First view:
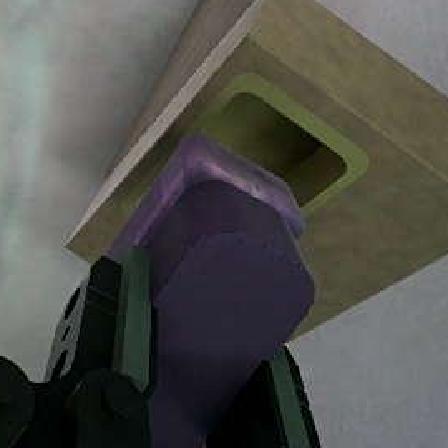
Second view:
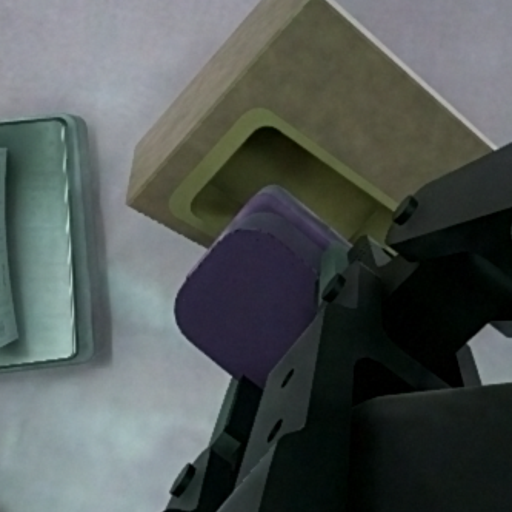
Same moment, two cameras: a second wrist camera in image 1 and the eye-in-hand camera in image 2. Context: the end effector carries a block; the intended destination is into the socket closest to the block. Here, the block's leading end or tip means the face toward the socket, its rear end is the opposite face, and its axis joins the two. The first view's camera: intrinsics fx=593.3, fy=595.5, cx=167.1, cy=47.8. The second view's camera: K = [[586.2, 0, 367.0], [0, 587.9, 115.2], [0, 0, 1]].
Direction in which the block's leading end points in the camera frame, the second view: [-0.02, 0.00, 1.00]
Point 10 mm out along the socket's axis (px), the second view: (314, 239)
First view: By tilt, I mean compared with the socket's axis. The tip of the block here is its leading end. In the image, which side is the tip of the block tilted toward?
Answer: Left
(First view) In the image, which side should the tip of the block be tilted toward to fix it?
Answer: Right
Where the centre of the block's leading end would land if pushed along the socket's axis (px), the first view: (204, 184)
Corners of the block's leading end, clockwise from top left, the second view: (271, 177), (445, 322), (371, 411), (197, 267)
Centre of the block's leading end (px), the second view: (322, 294)
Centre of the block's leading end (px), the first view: (177, 250)
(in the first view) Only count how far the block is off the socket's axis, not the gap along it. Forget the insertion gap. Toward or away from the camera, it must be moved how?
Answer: Toward the camera
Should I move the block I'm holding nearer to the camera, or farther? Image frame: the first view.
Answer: I should move it nearer.
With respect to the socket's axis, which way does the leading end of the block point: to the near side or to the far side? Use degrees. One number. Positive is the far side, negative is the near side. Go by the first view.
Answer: 24.0
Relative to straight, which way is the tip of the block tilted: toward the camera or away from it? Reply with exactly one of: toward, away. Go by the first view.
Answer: away
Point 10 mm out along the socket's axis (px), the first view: (220, 213)
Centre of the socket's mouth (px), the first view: (229, 188)
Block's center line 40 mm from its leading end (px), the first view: (190, 367)
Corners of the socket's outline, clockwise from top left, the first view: (243, 85), (355, 166), (219, 270), (130, 206)
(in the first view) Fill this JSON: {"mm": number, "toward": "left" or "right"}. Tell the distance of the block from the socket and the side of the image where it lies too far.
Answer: {"mm": 7, "toward": "left"}
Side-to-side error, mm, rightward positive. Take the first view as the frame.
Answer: -7 mm
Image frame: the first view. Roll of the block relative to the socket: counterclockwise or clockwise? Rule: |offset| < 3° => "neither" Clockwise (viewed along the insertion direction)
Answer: neither
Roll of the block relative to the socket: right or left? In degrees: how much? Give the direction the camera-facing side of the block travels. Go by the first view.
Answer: Left, 0.8°
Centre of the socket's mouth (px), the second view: (308, 219)
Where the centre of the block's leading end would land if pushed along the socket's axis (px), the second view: (306, 240)
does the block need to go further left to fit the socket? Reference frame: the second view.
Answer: no
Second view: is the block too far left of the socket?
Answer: yes
